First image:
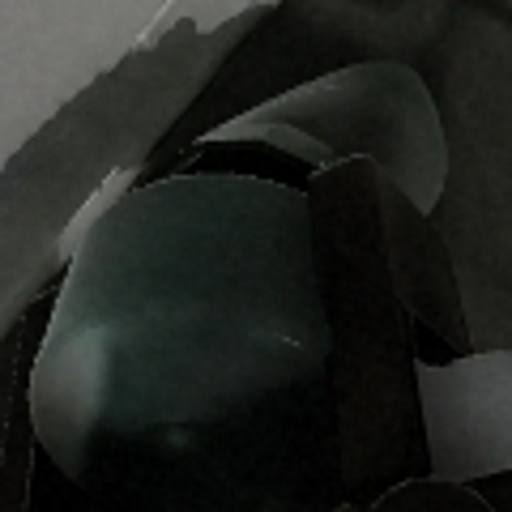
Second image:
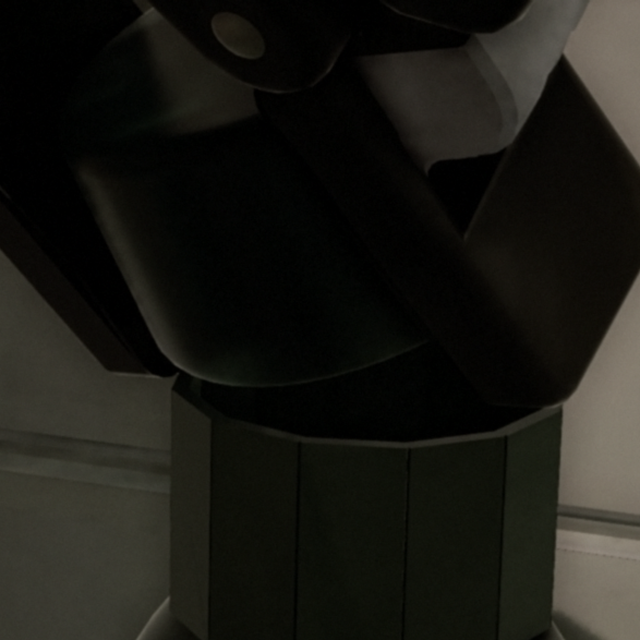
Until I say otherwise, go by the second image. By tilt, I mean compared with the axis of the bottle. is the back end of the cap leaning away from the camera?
no
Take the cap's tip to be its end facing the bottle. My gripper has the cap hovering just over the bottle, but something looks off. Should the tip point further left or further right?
Further left.
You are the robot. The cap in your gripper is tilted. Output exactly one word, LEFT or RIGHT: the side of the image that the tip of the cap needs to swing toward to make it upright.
LEFT
